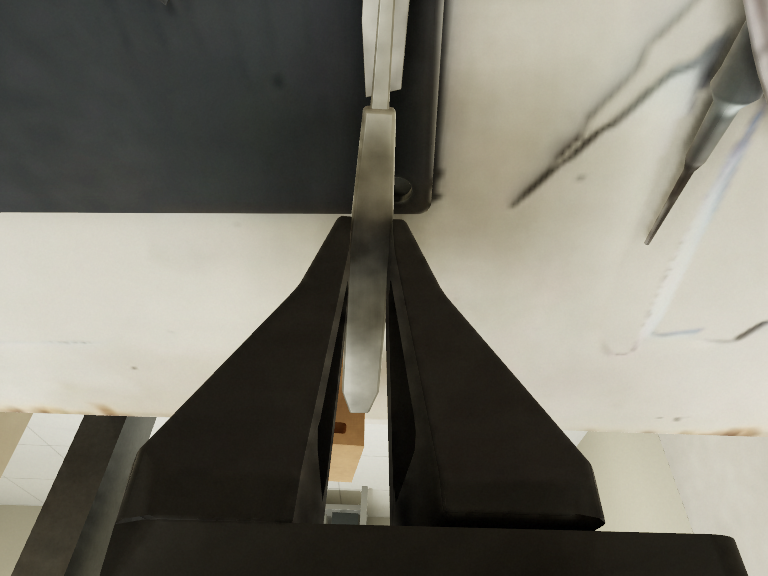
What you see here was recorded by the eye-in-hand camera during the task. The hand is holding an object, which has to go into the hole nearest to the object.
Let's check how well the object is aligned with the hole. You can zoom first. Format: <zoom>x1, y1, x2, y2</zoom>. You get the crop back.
<zoom>250, 310, 420, 480</zoom>
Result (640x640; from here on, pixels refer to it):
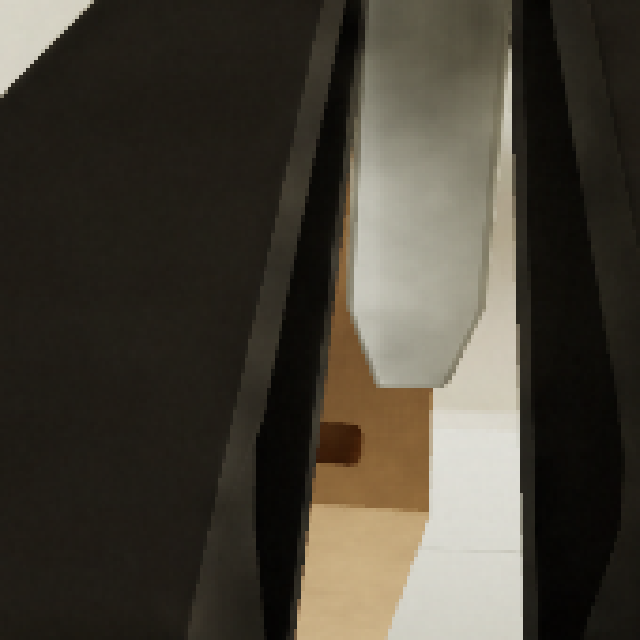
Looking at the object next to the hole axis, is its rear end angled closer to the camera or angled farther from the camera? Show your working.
If it were straight, the object would be seen about 28° from end-on
It's seen about 38° from end-on
Its rear end leans 38 - 28 = 10° farther from the camera, so its leading end points closer to the camera
Answer: Farther
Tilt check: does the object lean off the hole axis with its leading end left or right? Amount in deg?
Right, 8°
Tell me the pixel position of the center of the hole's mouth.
[295, 440]
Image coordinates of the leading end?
[411, 377]
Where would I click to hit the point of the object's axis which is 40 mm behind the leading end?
[432, 40]
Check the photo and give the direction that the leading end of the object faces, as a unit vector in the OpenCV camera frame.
[-0.07, 0.79, 0.61]
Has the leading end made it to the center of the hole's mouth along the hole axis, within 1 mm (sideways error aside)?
No
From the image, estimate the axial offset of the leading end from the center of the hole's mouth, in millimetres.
16.0 mm
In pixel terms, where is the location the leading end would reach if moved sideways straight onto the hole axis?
[312, 361]
